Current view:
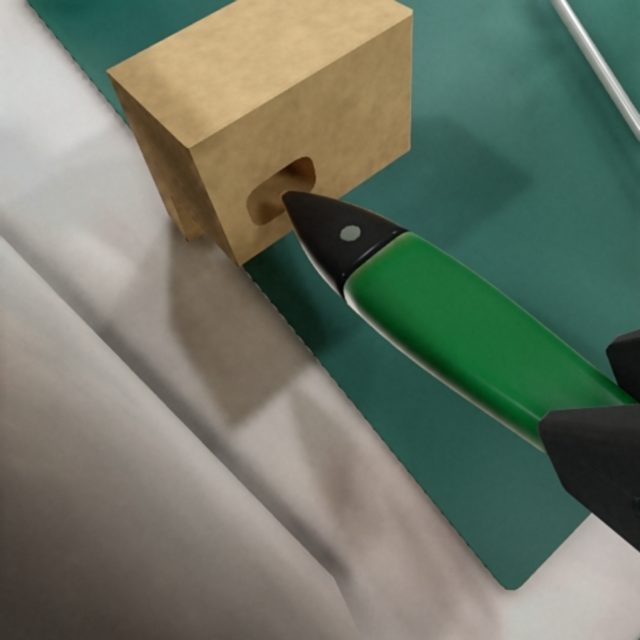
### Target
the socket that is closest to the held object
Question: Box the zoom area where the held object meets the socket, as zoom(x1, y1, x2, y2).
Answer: zoom(180, 160, 460, 440)
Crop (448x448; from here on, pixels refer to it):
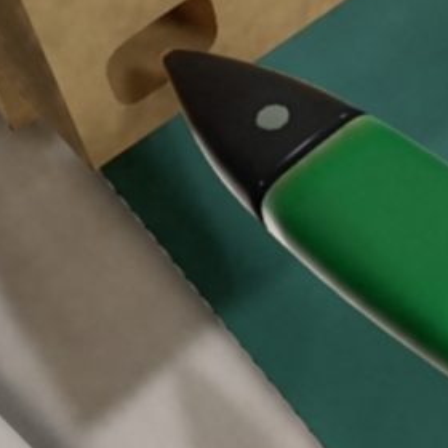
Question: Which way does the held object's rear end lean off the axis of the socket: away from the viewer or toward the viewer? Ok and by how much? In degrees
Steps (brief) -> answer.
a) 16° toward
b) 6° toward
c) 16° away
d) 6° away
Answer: If it were straight, the held object would be seen about 50° from end-on
It's seen about 44° from end-on
Its rear end leans 50 - 44 = 6° toward the viewer, so its leading end points away from the viewer
=> b
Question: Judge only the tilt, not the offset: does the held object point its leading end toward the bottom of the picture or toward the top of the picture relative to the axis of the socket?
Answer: down
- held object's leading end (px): (167, 58)
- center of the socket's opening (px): (163, 50)
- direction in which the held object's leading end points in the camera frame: [-0.60, -0.56, 0.57]
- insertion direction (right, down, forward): [-0.61, -0.63, 0.48]
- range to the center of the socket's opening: 14.3 cm
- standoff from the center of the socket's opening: 1.4 mm
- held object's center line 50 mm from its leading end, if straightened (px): (381, 248)
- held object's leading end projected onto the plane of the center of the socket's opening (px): (162, 53)
